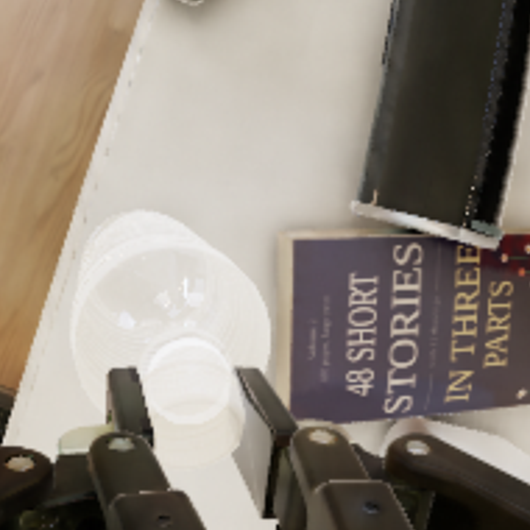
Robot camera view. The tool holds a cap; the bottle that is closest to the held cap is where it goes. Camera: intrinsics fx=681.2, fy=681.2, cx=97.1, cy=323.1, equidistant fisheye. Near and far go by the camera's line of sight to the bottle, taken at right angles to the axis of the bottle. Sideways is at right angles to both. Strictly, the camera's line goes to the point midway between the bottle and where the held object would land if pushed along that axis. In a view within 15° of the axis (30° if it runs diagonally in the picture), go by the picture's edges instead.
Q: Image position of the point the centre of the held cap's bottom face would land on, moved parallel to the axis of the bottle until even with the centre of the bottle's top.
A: (180, 390)

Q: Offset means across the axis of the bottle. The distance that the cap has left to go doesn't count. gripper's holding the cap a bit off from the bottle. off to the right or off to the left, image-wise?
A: to the left

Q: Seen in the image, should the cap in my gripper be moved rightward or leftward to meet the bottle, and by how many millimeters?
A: Rightward, 3 mm

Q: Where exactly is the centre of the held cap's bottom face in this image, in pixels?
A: (184, 401)

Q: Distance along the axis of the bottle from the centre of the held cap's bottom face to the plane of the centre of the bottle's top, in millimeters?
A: 8 mm

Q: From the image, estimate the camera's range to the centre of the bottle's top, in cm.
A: 17.4 cm

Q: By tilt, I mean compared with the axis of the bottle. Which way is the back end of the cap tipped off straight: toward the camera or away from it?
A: The back end is tipped away from the camera.

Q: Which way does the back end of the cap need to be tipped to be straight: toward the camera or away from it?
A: The back end needs to be tipped toward the camera.

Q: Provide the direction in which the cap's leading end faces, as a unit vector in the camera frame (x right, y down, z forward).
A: [-0.05, -0.62, 0.78]
